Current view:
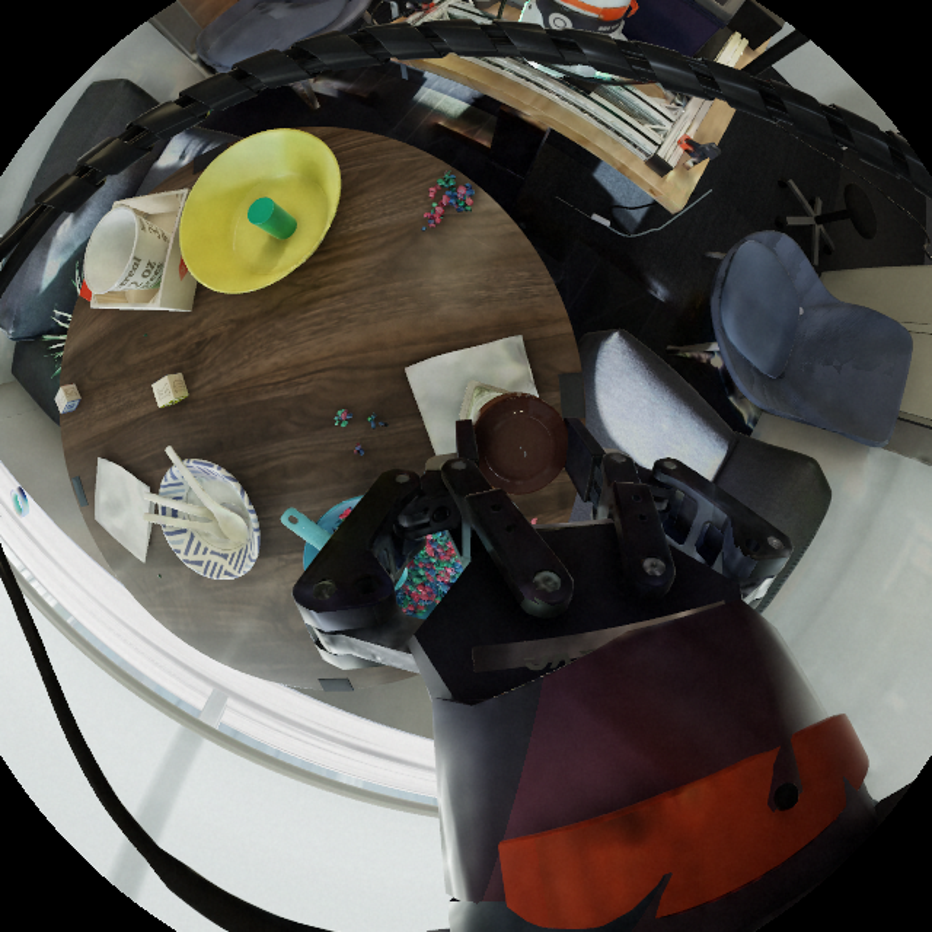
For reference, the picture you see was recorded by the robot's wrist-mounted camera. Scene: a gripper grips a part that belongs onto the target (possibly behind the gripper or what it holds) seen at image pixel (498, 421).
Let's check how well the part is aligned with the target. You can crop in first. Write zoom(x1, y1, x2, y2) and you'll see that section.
zoom(430, 320, 600, 490)
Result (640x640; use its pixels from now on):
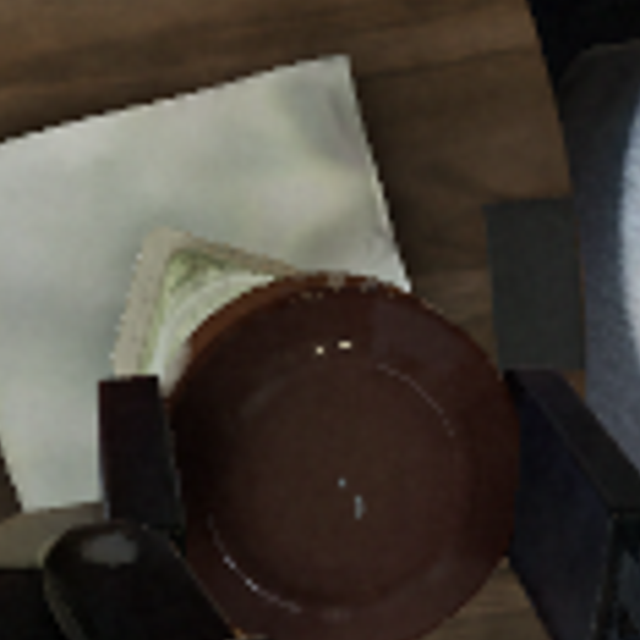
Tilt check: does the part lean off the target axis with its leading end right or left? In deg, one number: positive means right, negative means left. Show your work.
Leading end at [325, 455]
10 mm back along its center line: [339, 476]
If it were straight, that would be at [341, 474]
The difference has a component of 2.1 px left
At about 8.45 px/mm, that's 2.1 / 8.45 = 0.2 mm
Its rear end leans asin(0.2 / 10) = 1° that way, so its leading end points right
So: 1
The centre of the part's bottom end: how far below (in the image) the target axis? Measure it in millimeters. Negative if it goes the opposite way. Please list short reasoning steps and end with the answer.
Leading end at [325, 455], target at [257, 381]
Gap along the axis ≈ 107.9 mm
Pushed straight on, it lands at [222, 337]
Its miss has a component of 44.1 px toward the top of the picture
Scale that way ≈ 5.05 px/mm
Offset = 44.1 / 5.05 = 8.7 mm
So: -8.7
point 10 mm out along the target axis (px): [264, 390]
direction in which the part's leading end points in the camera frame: [-0.03, -0.31, 0.95]
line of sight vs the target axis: 12 degrees
